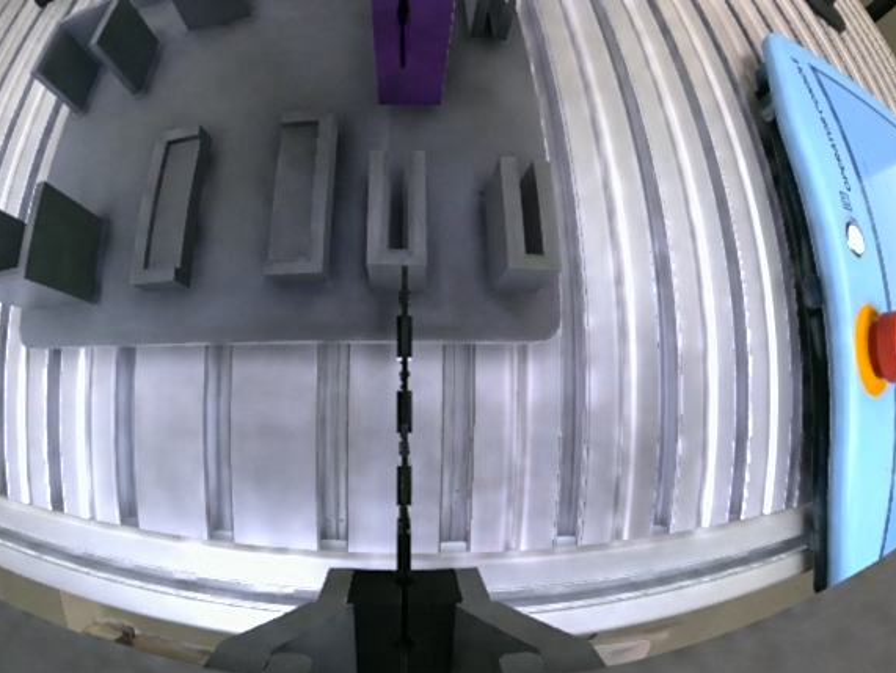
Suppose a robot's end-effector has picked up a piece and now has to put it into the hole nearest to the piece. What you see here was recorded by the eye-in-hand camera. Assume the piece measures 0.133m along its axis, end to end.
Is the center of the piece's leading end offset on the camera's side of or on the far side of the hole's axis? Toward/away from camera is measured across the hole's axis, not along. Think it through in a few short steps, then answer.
Leading end at (404, 283), hole at (403, 35)
Gap along the axis ≈ 78.9 mm
Pushed straight in, it lands at (402, 29)
Its miss has a component of 6.3 px towards the camera
Scale that way ≈ 2.35 px/mm
Offset = 6.3 / 2.35 = 2.7 mm
=> camera's side
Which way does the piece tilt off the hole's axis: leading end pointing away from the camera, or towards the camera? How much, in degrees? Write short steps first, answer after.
Leading end at (404, 283)
50 mm back along its center line: (405, 515)
If it were straight, that would be at (404, 517)
The difference has a component of 1.9 px away from the camera
At about 1.25 px/mm, that's 1.9 / 1.25 = 1.5 mm
Its rear end leans asin(1.5 / 50) = 2° that way, so its leading end points towards the camera
=> 2° towards
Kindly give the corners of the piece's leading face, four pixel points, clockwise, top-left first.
(401, 264), (407, 264), (406, 296), (401, 296)
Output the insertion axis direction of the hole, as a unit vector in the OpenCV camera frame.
[0.00, -1.00, 0.05]
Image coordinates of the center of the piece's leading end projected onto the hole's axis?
(404, 286)
